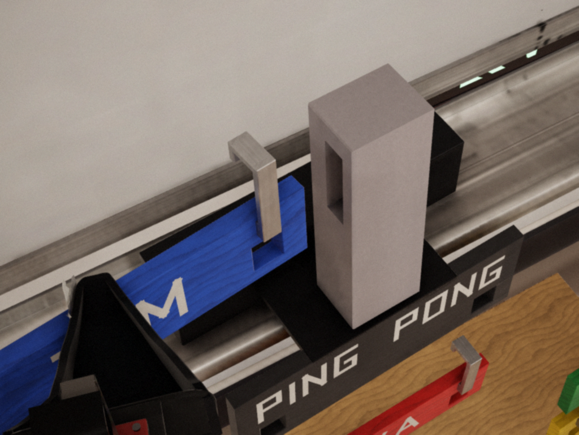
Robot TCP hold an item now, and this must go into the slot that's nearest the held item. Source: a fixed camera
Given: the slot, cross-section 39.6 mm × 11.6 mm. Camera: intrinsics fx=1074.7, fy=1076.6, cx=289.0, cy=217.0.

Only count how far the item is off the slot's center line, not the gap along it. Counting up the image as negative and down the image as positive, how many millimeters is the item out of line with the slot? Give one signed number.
+3 mm
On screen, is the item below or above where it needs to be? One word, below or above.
below
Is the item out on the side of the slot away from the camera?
No
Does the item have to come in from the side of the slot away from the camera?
No
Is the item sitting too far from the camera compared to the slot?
No
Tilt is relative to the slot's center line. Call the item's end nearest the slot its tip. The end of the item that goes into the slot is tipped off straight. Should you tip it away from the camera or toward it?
toward
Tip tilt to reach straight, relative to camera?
3° toward the camera.
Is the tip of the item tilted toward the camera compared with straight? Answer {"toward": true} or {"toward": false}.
{"toward": false}
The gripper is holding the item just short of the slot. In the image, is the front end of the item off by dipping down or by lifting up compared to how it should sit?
up
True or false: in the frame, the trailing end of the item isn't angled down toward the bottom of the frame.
False
